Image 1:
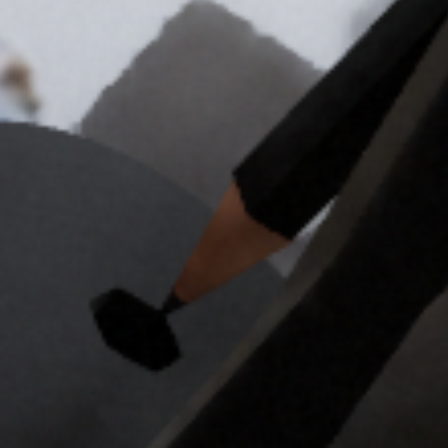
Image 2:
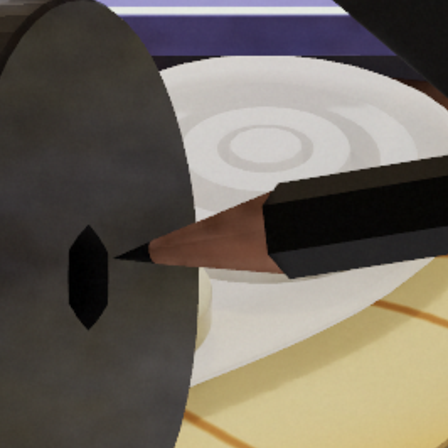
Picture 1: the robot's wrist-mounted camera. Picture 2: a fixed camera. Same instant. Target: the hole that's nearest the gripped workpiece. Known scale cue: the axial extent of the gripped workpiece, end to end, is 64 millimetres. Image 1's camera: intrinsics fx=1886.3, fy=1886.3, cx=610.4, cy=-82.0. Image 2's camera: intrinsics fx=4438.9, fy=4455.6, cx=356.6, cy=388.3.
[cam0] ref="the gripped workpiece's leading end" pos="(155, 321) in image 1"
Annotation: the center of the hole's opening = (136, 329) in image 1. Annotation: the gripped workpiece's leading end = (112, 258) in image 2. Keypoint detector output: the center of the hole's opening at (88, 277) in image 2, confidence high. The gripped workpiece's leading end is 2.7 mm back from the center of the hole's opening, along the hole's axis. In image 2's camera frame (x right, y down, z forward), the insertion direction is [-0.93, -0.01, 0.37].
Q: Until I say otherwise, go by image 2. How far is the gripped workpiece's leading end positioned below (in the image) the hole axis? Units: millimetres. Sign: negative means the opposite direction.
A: -1.6

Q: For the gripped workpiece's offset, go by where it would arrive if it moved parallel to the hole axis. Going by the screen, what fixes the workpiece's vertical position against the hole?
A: Bring it lower

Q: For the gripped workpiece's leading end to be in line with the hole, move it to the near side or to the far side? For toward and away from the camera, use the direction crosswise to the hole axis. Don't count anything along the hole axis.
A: Far side

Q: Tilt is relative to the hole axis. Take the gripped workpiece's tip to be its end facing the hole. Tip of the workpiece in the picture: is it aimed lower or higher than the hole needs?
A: lower

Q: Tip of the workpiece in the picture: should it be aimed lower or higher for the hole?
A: higher

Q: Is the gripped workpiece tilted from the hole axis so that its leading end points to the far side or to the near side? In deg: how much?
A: 3.7 deg to the far side

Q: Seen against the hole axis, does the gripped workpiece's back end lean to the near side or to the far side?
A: Near side
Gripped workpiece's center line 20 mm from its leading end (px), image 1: (306, 166)
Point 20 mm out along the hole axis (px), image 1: (289, 155)
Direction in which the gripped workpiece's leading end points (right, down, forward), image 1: [-0.65, 0.66, 0.38]
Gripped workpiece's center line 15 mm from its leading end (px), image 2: (272, 232)
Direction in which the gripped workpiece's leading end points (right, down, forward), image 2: [-0.90, 0.13, 0.43]
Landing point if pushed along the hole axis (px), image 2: (83, 258)
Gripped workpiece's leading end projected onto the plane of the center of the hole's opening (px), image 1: (135, 344)

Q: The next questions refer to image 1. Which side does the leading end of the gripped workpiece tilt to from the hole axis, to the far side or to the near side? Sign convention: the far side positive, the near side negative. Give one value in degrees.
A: +8.2

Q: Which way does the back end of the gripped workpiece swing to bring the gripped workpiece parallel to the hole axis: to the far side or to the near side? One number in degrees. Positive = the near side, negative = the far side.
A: -8.2
